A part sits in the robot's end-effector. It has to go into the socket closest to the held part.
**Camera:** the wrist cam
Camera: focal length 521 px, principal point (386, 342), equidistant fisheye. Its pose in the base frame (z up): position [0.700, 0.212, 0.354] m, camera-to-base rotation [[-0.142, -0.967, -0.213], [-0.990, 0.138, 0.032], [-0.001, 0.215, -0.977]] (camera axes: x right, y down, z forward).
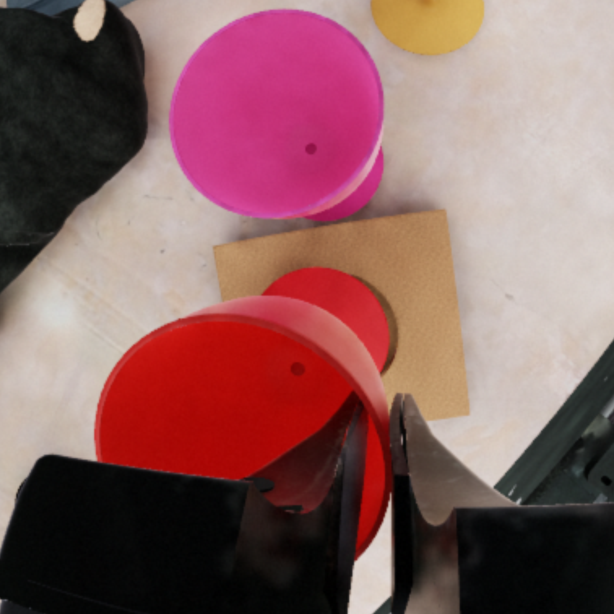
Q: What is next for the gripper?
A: Move the part 4.8 mm to the right and 7.3 mm toward the bottom of the picture. Then guide it straight in.
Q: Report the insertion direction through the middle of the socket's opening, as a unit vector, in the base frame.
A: [0.00, 0.00, -1.00]
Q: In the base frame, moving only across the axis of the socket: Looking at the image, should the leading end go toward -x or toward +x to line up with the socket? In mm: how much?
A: 7.9 mm -x
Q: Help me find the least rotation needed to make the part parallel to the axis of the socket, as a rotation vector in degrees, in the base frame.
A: [1, 0, 0]
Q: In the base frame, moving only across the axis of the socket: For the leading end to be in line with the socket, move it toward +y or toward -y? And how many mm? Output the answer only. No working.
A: 3.7 mm -y
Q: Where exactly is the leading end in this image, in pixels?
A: (317, 338)
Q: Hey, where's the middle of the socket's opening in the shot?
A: (333, 336)
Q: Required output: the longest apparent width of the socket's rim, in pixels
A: 128
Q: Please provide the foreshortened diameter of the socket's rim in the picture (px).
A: 124
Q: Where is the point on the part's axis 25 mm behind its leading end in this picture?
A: (310, 348)
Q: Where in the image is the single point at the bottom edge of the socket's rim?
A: (335, 397)
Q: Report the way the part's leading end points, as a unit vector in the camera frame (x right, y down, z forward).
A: [0.01, -0.22, 0.98]
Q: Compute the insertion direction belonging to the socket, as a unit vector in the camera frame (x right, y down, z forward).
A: [0.00, -0.22, 0.98]
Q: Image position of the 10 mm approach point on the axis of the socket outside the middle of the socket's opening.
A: (332, 339)
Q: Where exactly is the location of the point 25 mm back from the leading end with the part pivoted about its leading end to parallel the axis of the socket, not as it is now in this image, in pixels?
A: (311, 348)
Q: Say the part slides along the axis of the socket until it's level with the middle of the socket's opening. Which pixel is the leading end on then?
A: (326, 324)
